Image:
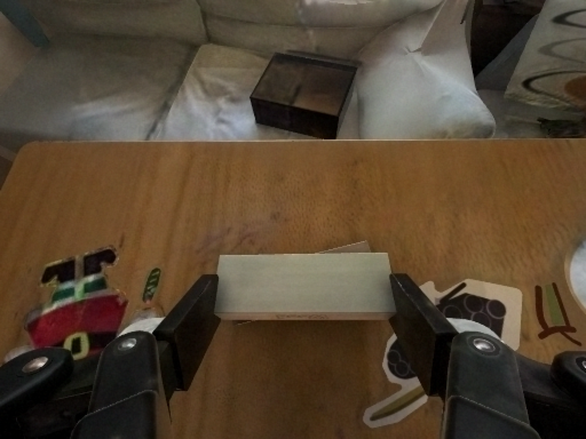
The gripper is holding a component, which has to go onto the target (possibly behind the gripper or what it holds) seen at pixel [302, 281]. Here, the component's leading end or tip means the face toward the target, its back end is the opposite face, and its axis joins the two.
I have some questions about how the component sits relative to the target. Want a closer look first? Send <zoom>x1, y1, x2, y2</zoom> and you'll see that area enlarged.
<zoom>180, 169, 450, 439</zoom>
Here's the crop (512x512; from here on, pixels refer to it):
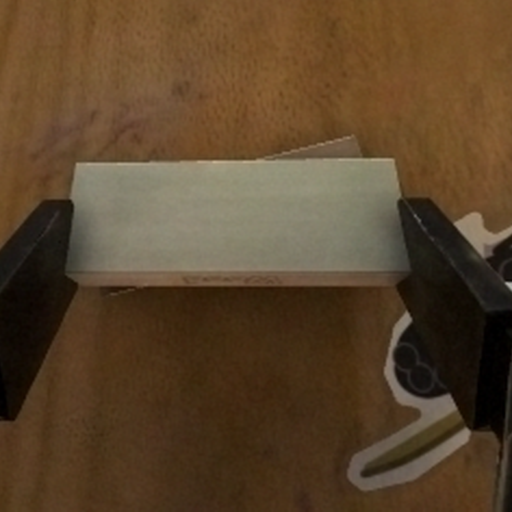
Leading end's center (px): [233, 231]

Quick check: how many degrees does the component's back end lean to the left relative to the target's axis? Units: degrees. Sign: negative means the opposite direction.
1.0

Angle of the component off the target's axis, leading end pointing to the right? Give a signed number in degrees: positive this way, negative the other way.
1.0

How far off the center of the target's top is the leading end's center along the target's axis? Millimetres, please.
Can't tell exactly when looking along the axis: probably 0 to 9 mm. A side view would help.

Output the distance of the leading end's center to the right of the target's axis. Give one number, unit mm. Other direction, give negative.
0
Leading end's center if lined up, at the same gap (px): [233, 209]

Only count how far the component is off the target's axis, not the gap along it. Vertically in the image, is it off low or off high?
Low
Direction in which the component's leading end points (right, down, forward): [0.07, 0.52, 0.85]
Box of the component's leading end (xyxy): [76, 180, 398, 286]
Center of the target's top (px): [233, 212]

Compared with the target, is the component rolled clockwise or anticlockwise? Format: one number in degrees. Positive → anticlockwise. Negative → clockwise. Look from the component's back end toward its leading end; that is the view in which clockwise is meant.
-13.6

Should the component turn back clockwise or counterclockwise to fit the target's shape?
counterclockwise
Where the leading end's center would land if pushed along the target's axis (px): [234, 233]

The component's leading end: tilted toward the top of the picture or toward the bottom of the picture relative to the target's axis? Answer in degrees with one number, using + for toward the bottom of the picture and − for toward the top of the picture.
11.6

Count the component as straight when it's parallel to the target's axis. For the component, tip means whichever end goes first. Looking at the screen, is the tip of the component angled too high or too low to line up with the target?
Too low
